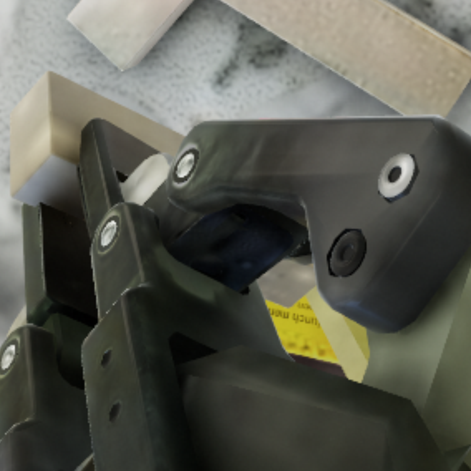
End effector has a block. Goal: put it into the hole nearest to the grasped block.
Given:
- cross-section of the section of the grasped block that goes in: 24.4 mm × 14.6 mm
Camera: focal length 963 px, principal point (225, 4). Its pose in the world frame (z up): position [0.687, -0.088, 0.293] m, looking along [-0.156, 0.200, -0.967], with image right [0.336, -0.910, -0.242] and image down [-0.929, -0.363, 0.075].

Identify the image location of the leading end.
(297, 250)

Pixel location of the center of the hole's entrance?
(374, 320)

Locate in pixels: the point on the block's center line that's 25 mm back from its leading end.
(219, 215)

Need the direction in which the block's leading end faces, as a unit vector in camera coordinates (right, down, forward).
[0.75, 0.44, 0.50]

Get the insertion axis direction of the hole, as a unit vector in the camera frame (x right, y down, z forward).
[0.80, 0.44, 0.41]

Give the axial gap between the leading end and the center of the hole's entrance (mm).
30.2 mm

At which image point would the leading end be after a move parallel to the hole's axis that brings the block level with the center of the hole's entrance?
(390, 290)

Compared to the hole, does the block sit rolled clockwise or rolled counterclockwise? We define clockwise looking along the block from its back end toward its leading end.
clockwise

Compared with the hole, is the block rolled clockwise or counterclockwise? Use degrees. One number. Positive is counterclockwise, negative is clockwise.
-14

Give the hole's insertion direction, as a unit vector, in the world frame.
[-0.20, -0.80, -0.56]

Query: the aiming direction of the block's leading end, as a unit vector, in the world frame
[-0.24, -0.74, -0.63]

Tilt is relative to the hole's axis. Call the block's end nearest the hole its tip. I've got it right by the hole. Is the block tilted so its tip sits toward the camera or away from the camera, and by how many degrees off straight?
Tip away from the camera, 6°

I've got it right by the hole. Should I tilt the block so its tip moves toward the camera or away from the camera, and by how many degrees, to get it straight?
Tip toward the camera, 6°

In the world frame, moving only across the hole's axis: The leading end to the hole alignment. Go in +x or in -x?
-x

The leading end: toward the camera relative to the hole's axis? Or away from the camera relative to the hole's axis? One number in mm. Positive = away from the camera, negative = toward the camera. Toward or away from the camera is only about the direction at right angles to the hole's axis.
-1.7
